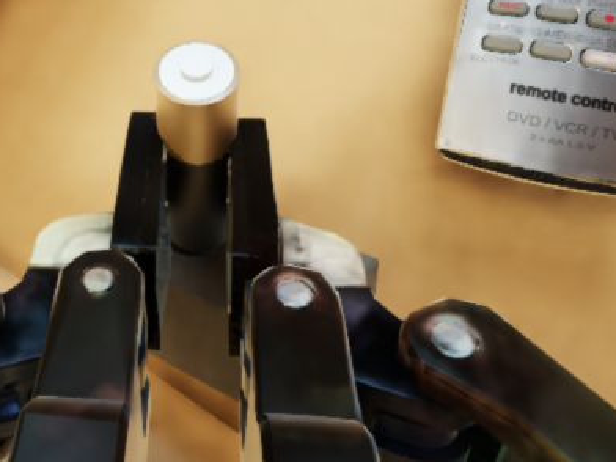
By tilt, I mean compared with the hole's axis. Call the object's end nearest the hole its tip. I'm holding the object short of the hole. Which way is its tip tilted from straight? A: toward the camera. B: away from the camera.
B
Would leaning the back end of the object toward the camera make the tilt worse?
Yes
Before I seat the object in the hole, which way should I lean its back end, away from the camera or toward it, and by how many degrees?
Away from the camera, by 23 degrees.
